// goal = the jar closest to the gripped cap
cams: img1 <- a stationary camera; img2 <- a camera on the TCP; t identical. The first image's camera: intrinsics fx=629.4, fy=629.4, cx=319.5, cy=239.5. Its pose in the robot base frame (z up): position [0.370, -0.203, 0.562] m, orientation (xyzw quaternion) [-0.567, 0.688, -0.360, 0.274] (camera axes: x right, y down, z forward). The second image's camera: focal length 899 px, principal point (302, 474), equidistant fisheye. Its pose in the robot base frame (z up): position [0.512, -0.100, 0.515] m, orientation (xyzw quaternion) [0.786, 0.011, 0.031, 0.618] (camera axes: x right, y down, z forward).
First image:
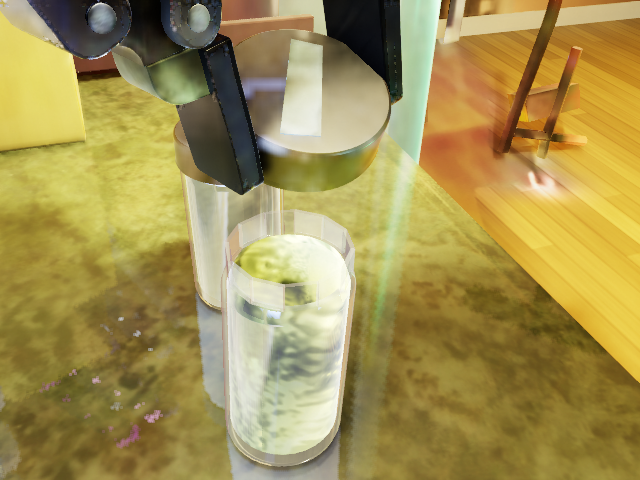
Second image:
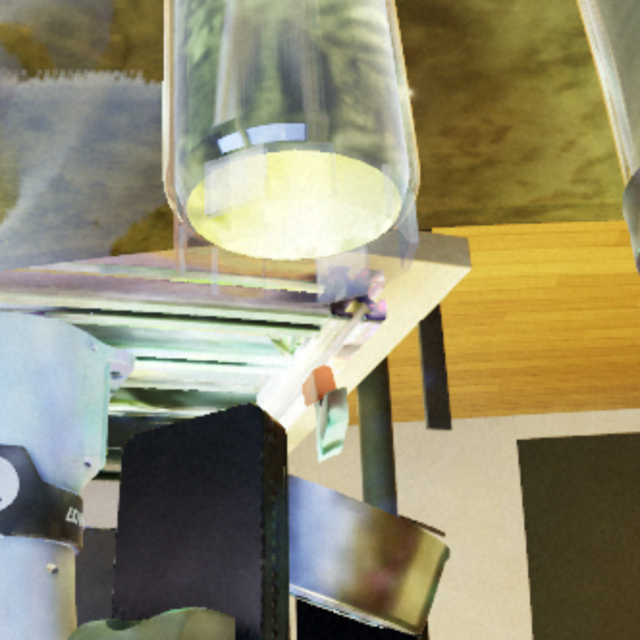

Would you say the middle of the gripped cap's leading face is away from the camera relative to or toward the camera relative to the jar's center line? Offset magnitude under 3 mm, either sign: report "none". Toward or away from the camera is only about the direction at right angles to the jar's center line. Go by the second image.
none
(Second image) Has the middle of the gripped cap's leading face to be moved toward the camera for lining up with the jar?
yes
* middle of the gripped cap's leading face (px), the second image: (305, 503)
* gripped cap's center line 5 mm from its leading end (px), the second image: (294, 534)
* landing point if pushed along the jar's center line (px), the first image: (295, 244)
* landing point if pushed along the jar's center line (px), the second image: (296, 262)
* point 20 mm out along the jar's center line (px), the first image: (289, 188)
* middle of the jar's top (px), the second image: (295, 257)
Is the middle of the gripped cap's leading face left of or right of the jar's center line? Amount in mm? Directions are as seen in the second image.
0.1 mm right
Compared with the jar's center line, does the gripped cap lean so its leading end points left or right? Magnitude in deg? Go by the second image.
22° right
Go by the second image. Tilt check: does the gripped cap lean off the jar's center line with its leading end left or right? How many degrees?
22° right
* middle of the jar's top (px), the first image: (289, 245)
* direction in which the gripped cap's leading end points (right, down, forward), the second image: [0.34, -0.93, 0.15]
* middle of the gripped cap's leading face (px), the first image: (296, 124)
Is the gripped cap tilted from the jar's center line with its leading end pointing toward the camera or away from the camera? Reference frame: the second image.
toward
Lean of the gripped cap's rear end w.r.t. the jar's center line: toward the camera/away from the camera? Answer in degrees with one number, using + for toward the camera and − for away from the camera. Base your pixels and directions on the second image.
-4
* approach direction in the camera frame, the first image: [-0.03, 0.81, 0.59]
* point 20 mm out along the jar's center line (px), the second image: (300, 373)
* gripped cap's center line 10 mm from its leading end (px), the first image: (303, 97)
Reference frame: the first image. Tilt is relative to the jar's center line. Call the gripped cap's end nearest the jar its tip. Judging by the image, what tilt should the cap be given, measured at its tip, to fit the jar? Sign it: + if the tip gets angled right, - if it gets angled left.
9°
